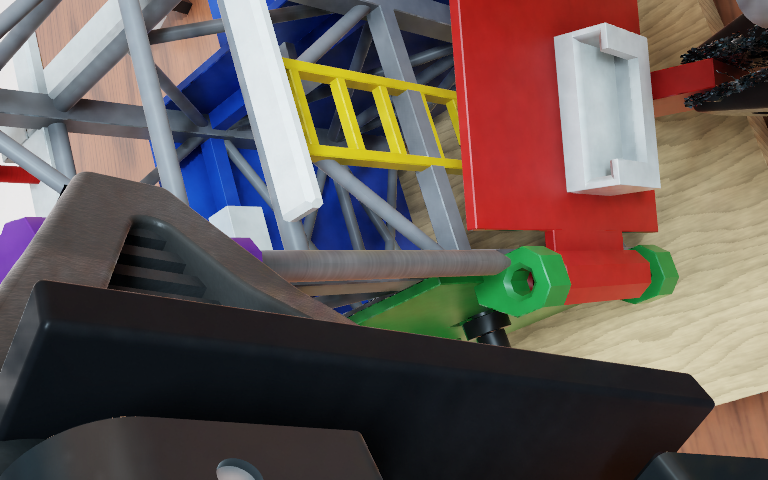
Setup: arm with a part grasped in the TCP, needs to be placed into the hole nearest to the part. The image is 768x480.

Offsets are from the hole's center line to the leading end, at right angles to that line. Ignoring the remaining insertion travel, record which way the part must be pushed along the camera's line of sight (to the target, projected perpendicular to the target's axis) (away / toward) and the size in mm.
Away, 1.3 mm

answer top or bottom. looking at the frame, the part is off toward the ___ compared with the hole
top

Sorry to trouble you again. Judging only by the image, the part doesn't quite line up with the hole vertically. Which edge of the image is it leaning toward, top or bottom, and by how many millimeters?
Top, 5.0 mm
